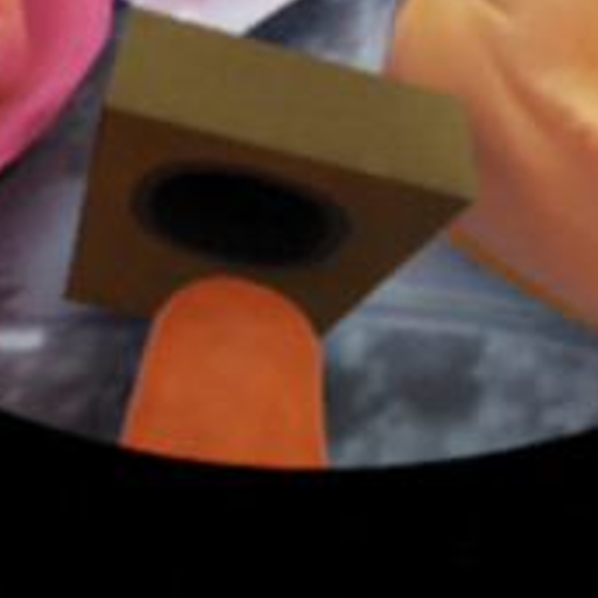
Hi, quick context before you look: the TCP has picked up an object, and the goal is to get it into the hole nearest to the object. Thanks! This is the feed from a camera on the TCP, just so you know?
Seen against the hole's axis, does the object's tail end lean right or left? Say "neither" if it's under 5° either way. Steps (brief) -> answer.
Leading end at [236, 286]
20 mm back along its center line: [224, 419]
If it were straight, that would be at [223, 420]
The difference has a component of 1.7 px right
At about 7.31 px/mm, that's 1.7 / 7.31 = 0.2 mm
Its tail end leans asin(0.2 / 20) = 1° that way, so its leading end points left
=> neither

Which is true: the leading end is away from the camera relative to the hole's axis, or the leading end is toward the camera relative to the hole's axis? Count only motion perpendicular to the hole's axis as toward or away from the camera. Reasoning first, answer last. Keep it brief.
Leading end at [236, 286], hole at [238, 221]
Gap along the axis ≈ 7.6 mm
Pushed straight in, it lands at [240, 244]
Its miss has a component of 22.7 px away from the camera
Scale that way ≈ 3.22 px/mm
Offset = 22.7 / 3.22 = 7.0 mm
=> away

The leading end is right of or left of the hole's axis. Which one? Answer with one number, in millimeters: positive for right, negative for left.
0.7

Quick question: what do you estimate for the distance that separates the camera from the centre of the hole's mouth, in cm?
10.2 cm

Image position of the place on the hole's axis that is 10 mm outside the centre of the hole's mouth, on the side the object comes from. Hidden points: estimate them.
[232, 280]

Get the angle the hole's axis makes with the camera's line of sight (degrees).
59°

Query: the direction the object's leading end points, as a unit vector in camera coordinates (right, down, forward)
[0.09, -0.78, 0.62]

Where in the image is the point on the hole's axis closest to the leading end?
[234, 265]
